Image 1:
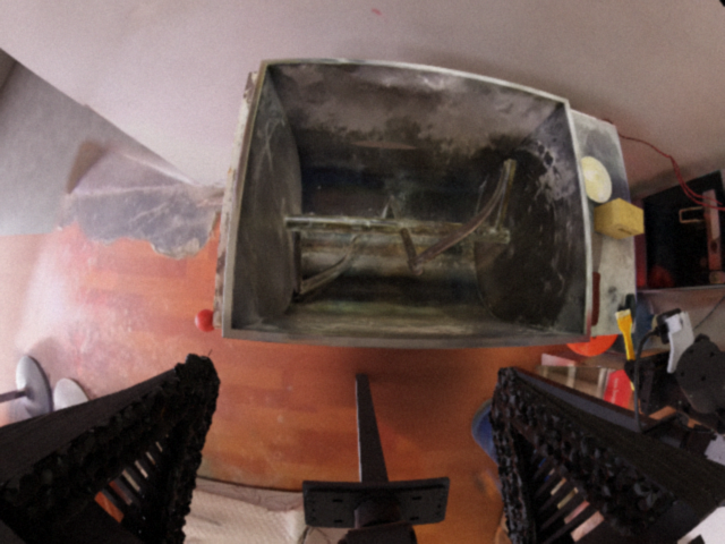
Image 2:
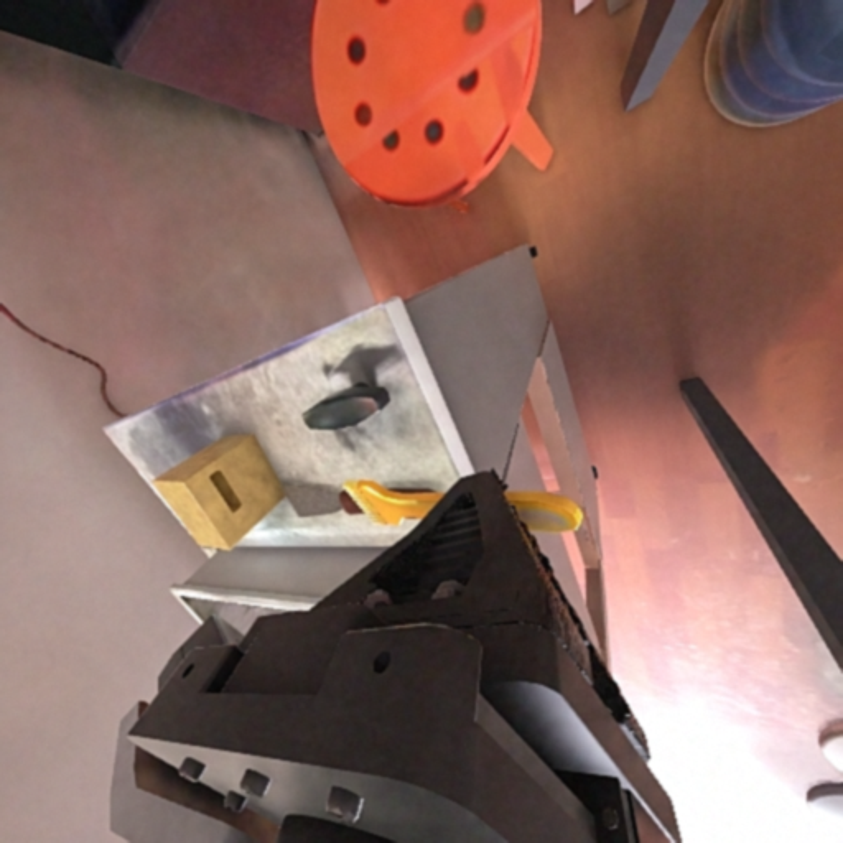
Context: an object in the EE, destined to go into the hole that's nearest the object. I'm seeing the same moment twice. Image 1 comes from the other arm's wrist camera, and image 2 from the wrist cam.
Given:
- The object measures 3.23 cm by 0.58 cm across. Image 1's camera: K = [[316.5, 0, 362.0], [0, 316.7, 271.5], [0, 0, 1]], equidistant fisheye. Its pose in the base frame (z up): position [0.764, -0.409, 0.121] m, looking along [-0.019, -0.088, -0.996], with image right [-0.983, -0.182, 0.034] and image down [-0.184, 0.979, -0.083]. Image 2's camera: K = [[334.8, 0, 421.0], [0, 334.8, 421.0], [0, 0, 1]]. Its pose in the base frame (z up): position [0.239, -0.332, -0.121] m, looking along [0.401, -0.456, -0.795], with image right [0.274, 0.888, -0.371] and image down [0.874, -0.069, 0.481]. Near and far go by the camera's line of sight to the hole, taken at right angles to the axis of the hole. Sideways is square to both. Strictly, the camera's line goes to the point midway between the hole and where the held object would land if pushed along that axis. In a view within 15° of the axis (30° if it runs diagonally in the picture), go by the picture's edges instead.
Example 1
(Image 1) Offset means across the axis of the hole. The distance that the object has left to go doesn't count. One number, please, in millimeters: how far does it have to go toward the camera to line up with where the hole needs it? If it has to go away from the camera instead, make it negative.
-2.7 mm

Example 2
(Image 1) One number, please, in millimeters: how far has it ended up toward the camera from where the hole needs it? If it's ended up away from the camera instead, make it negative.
+2.7 mm

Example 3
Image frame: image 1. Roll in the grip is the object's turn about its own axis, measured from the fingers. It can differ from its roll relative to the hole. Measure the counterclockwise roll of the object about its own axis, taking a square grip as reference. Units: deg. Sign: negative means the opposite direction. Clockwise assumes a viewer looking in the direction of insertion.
-0.7

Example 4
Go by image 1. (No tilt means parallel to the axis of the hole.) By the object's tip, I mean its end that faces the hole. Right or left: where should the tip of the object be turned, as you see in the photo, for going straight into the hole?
right

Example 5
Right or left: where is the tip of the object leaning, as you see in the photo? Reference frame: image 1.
left
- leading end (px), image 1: (622, 310)
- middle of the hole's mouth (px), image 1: (626, 231)
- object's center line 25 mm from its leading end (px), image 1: (625, 326)
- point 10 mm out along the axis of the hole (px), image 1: (626, 237)
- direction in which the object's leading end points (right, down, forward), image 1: [-0.08, -0.94, 0.34]
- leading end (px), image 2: (361, 502)
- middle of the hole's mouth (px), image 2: (226, 491)
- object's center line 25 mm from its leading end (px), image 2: (386, 503)
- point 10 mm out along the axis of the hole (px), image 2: (234, 491)
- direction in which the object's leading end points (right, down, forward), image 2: [-0.66, 0.15, 0.74]
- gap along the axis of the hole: 129.0 mm
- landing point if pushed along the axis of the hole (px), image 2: (225, 495)
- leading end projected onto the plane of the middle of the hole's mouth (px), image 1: (626, 231)
